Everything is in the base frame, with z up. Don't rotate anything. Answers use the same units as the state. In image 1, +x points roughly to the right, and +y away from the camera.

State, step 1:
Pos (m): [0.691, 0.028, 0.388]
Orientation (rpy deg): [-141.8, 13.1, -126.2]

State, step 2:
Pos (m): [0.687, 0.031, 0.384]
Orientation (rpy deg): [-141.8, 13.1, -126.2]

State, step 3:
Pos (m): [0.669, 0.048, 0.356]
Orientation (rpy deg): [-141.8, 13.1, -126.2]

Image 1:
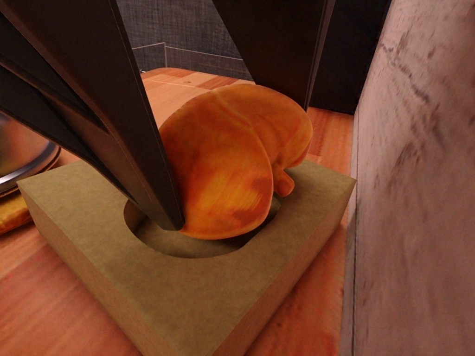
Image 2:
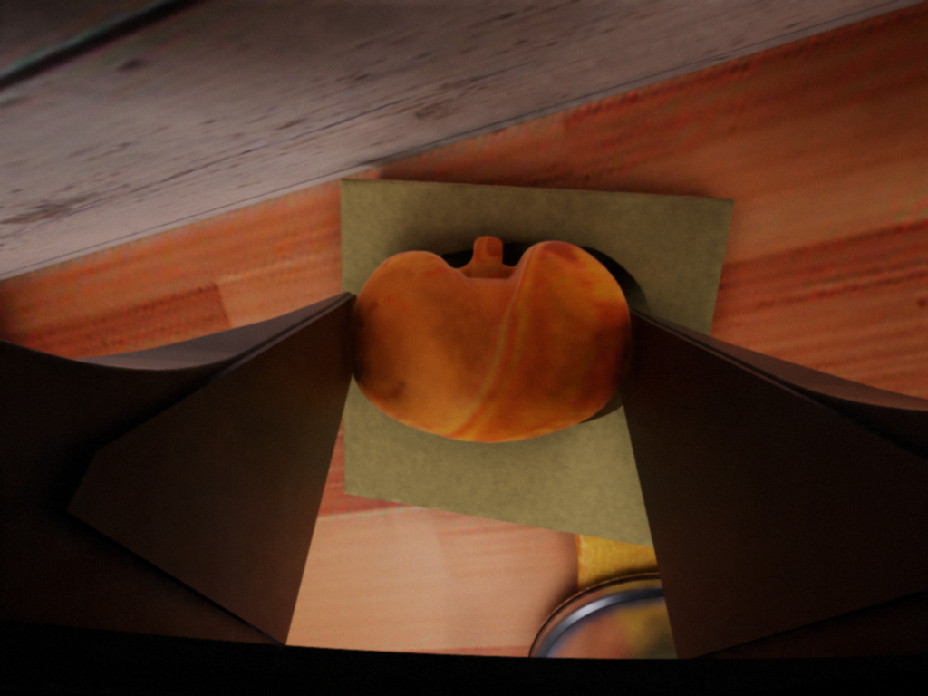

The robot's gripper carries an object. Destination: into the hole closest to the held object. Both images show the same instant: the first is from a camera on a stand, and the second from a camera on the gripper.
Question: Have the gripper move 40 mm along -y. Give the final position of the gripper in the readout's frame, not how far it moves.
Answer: [0.669, 0.008, 0.356]
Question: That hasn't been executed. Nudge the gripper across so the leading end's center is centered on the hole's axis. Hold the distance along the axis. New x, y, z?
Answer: [0.663, 0.044, 0.356]
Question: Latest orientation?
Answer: [-141.8, 13.1, -126.2]
